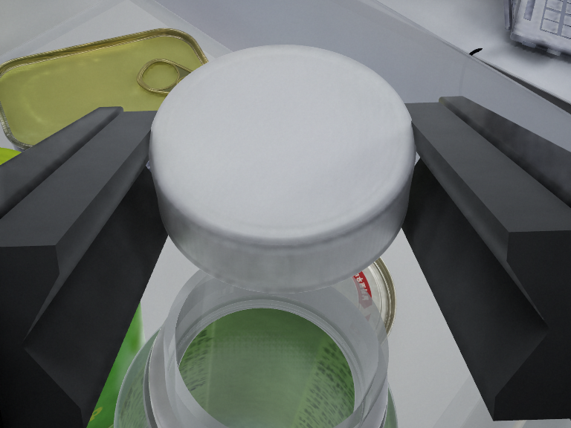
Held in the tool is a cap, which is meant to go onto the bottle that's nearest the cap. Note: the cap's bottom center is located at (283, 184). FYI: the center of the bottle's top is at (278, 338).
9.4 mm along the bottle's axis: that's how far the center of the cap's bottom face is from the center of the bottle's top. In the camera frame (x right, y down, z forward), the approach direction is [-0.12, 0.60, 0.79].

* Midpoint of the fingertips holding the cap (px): (282, 159)
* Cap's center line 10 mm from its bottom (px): (282, 143)
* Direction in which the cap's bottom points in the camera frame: [0.01, 0.58, 0.81]
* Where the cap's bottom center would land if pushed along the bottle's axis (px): (277, 218)
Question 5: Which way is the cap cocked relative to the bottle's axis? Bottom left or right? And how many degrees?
Right, 7.0 degrees
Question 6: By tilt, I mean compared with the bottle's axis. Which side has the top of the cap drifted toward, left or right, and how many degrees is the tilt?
Left, 7.0°
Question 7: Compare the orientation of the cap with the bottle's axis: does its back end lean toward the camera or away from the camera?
Toward
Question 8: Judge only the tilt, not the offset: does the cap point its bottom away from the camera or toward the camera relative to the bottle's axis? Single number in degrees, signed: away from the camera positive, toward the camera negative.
2.6
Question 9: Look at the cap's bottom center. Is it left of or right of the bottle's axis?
Left
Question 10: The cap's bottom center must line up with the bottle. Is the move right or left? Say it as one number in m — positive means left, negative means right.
-0.004
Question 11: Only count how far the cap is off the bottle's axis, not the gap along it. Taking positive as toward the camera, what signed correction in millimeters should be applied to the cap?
+23 mm
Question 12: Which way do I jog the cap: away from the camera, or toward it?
toward
